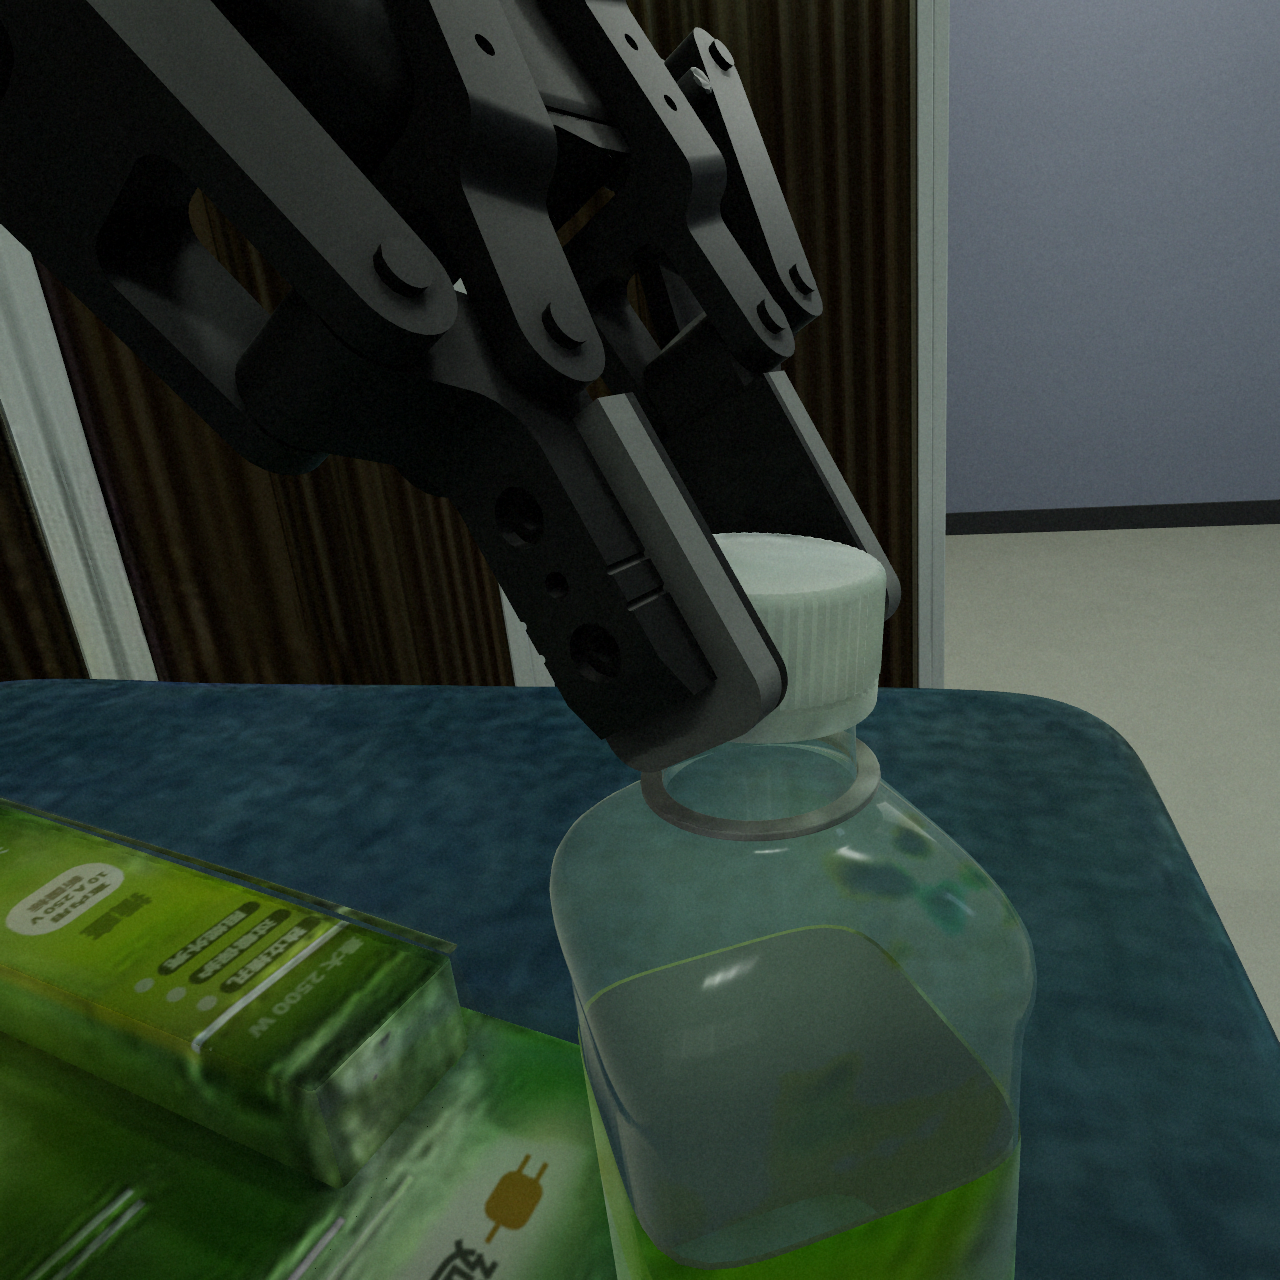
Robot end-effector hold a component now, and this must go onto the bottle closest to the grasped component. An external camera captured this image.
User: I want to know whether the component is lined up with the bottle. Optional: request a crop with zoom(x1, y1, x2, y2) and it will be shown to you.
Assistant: zoom(510, 460, 970, 920)
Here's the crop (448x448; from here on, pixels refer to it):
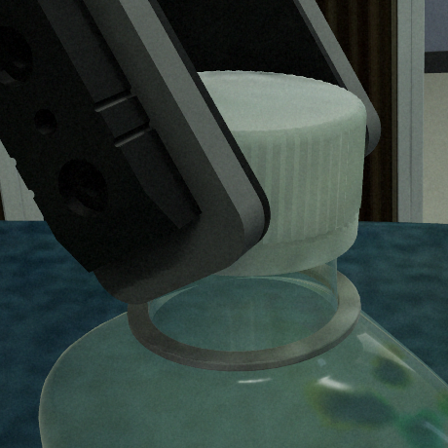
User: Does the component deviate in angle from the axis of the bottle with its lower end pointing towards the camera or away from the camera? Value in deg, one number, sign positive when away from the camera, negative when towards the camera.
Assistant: -1
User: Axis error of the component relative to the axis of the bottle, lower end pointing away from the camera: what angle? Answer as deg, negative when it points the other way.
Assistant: -1
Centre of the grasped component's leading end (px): [234, 224]
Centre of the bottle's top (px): [241, 300]
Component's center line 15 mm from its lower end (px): [237, 116]
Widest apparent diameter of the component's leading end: 241 px
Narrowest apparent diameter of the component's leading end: 94 px
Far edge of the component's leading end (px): [231, 182]
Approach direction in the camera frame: [0.10, 0.93, 0.35]
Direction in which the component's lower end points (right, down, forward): [0.01, 0.94, 0.34]
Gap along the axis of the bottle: 11.5 mm
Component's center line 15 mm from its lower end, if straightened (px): [227, 117]
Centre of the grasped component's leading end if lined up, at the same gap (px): [236, 224]
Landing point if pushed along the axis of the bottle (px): [239, 300]
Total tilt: 5°
